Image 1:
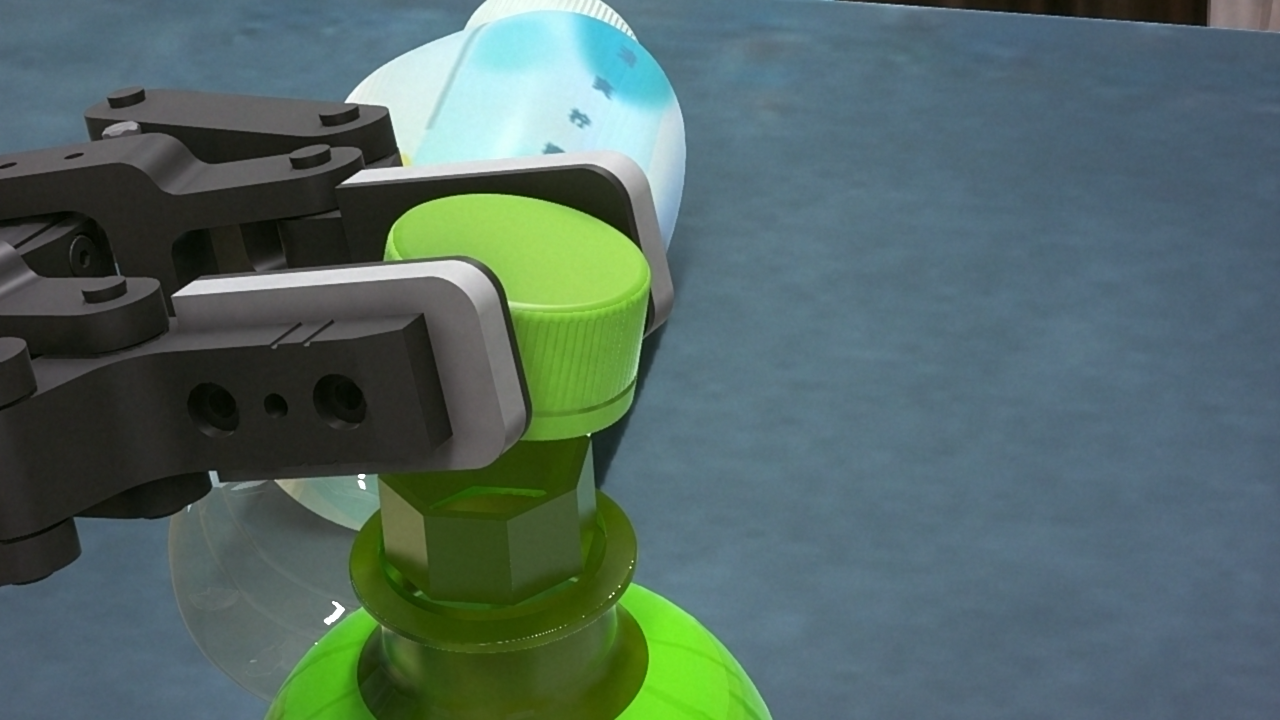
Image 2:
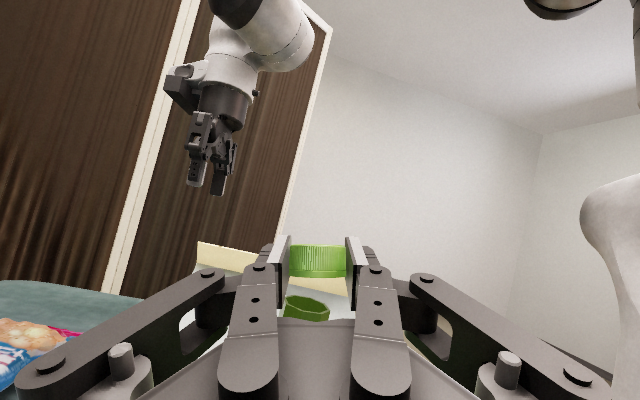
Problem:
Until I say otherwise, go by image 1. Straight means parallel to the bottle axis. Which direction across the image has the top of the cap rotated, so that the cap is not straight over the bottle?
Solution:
Right

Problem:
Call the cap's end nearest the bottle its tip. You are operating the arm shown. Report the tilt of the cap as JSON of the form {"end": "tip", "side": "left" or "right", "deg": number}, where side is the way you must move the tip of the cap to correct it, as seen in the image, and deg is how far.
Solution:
{"end": "tip", "side": "right", "deg": 13}

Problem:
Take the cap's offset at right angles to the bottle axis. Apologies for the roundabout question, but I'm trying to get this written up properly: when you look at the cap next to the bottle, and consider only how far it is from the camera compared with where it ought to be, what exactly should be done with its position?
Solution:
Move it farther from the camera

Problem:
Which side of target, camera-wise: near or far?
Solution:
Near.

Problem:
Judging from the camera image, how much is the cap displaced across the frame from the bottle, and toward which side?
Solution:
2.6 mm toward the right

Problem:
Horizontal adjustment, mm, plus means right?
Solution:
-2.6 mm

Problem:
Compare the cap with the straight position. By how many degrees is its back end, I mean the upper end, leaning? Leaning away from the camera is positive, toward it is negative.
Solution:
+7°
